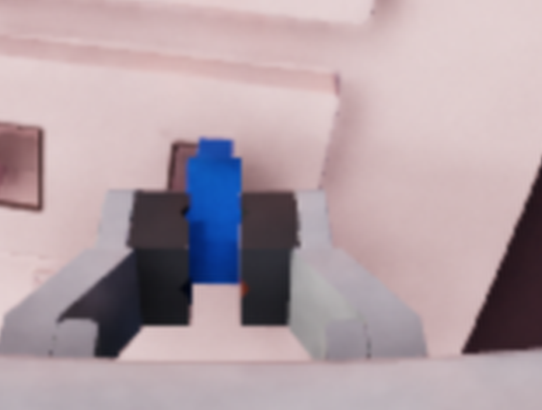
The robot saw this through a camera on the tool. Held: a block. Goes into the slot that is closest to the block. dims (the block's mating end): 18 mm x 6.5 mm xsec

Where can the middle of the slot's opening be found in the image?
[193, 188]
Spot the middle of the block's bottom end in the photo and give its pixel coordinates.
[216, 178]
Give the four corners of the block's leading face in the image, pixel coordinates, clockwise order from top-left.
[198, 137], [233, 137], [233, 216], [200, 216]
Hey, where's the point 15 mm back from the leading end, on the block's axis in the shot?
[214, 225]
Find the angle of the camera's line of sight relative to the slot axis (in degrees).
39
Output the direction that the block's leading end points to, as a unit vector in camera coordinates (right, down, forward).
[0.03, -0.41, 0.91]
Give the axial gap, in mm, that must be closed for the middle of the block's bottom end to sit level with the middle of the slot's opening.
8 mm
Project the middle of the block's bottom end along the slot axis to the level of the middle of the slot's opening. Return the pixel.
[216, 151]
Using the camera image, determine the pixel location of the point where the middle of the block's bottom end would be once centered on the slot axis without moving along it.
[192, 215]
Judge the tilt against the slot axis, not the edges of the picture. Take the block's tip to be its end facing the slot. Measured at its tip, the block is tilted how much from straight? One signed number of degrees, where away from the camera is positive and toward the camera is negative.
+5°
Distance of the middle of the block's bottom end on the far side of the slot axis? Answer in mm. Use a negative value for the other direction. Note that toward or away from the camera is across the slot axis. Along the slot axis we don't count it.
-9
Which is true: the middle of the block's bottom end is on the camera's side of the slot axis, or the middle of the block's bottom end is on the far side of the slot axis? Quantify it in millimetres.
9 mm to the camera's side
